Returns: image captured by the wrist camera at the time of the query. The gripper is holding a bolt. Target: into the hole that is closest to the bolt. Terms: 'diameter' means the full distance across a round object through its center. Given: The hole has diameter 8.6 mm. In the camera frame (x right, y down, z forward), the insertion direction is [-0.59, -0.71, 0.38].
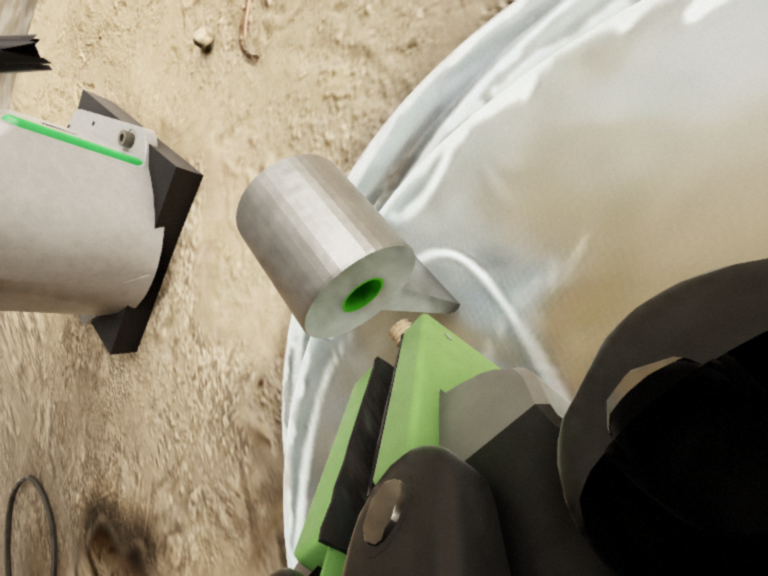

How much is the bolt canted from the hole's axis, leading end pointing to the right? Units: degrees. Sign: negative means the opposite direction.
0.6
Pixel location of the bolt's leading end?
(398, 326)
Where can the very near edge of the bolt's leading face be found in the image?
(395, 322)
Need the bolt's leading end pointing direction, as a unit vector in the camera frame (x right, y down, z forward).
[-0.57, -0.70, 0.43]
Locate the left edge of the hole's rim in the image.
(346, 309)
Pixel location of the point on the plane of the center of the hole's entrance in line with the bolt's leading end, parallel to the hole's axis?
(384, 308)
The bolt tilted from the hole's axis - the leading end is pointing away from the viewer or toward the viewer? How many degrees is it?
2.6° away
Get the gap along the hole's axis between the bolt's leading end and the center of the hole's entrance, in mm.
5
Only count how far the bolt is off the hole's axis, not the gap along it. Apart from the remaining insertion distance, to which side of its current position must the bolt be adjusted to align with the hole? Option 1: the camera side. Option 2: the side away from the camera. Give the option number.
1
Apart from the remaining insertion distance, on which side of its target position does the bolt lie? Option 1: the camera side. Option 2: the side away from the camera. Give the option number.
2
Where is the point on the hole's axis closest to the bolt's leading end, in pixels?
(379, 315)
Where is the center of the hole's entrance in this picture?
(363, 295)
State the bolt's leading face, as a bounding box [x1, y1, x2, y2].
[387, 316, 409, 334]
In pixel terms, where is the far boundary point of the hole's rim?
(368, 301)
